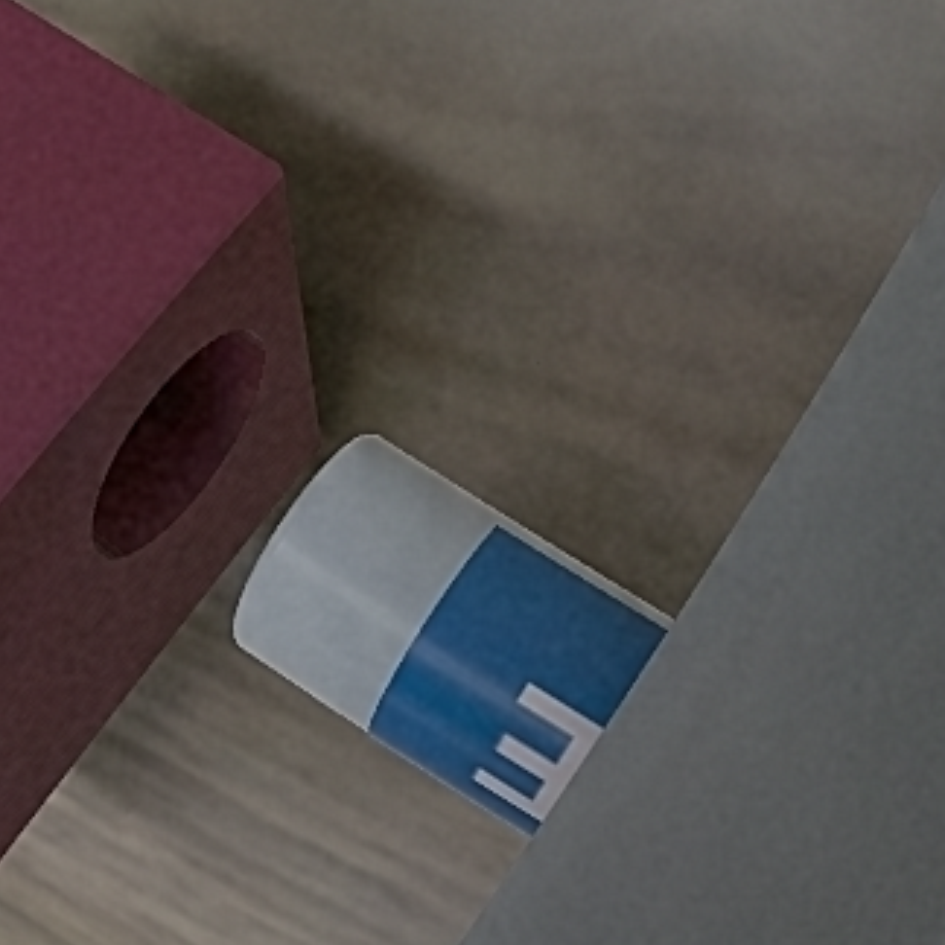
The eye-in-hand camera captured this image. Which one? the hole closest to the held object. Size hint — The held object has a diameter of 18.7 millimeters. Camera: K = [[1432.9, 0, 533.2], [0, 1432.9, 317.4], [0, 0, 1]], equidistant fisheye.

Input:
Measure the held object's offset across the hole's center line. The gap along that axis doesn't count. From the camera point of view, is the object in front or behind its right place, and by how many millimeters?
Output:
In front, 1.5 mm
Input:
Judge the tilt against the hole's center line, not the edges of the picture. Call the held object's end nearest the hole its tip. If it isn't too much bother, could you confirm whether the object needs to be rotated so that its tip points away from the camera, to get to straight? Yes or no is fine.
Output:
Yes
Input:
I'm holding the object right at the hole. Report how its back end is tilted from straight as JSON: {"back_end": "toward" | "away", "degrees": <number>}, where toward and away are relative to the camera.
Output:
{"back_end": "away", "degrees": 2}
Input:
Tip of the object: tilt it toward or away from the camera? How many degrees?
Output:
Away, 2°
